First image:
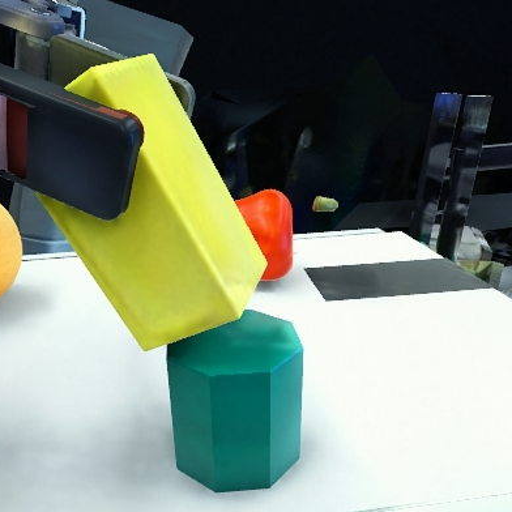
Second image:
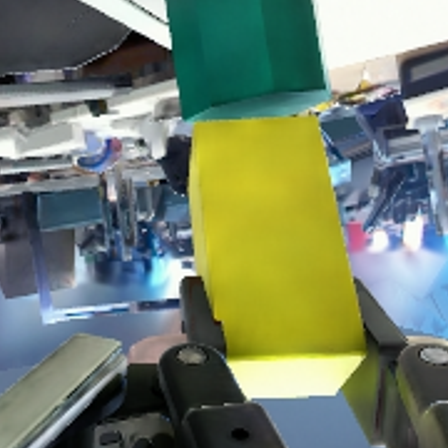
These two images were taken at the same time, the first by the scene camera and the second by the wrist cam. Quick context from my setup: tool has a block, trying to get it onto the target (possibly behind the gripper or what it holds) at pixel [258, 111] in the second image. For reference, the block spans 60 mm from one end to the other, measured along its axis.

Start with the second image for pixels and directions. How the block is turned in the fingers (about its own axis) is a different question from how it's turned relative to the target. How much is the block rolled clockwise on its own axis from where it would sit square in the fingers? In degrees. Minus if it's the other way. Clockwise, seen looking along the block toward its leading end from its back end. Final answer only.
0
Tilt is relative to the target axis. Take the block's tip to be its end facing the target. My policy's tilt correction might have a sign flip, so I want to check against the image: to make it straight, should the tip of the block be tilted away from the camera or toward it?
The tip should be tilted toward the camera.
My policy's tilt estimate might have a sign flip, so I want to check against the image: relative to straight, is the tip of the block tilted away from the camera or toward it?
The tip is tilted away from the camera.
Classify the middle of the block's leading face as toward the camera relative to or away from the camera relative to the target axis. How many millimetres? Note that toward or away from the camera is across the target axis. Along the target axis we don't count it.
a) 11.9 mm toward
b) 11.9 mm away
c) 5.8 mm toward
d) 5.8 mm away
c
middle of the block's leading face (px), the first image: (208, 307)
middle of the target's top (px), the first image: (232, 337)
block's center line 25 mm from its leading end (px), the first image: (158, 225)
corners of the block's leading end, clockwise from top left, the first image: (183, 298), (269, 263), (241, 319), (143, 354)
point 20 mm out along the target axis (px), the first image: (230, 270)
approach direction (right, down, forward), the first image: [0.04, 0.90, 0.43]
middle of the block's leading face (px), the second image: (247, 152)
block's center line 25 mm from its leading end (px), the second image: (260, 238)
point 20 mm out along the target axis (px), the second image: (269, 185)
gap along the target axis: 11.2 mm
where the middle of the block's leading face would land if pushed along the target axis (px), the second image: (241, 110)
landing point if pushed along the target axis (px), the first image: (210, 344)
